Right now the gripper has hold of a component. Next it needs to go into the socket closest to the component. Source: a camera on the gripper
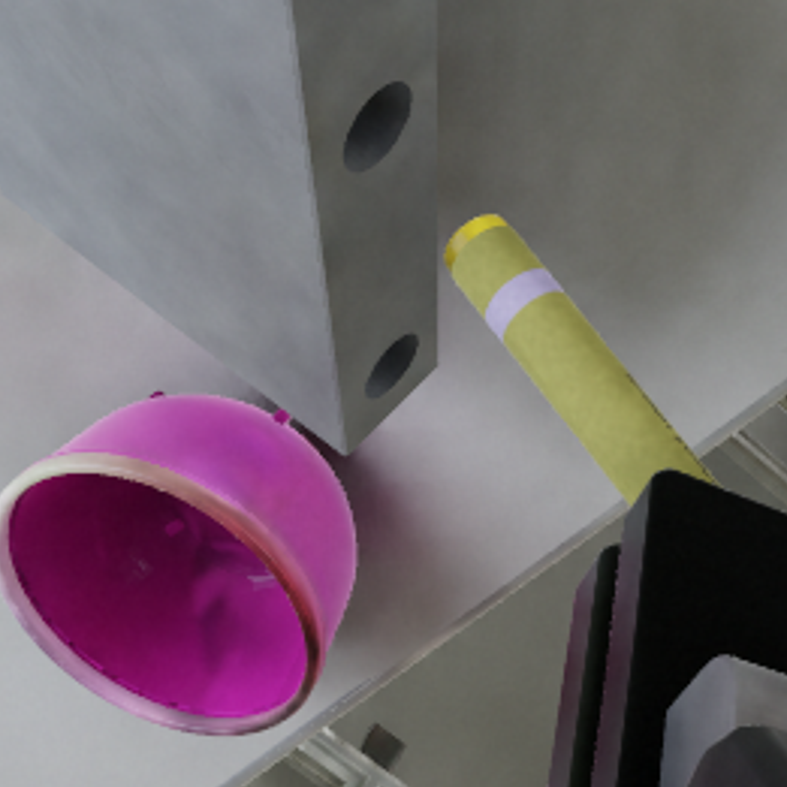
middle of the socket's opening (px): (377, 127)
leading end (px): (472, 240)
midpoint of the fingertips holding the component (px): (727, 569)
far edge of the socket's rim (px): (396, 142)
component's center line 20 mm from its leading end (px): (587, 385)
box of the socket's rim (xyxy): [342, 81, 411, 172]
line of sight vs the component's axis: 60°
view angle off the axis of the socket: 64°
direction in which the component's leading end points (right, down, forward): [-0.59, -0.76, 0.28]
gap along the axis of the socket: 14 mm
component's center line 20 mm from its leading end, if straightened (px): (630, 355)
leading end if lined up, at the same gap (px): (486, 206)
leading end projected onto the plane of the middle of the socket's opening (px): (365, 162)

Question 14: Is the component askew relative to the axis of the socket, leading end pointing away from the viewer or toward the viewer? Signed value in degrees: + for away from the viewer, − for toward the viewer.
10

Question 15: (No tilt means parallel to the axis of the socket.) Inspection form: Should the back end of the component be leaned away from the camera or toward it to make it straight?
The back end should be leaned 10° away from the camera.

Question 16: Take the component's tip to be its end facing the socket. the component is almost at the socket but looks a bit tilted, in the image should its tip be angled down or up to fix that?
its tip should be angled down.

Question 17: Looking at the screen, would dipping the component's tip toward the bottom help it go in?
Yes

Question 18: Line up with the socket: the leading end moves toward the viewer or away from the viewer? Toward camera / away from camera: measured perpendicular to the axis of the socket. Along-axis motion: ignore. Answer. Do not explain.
toward

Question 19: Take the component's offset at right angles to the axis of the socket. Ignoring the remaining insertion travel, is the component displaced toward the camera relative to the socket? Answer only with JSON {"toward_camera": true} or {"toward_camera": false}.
{"toward_camera": false}
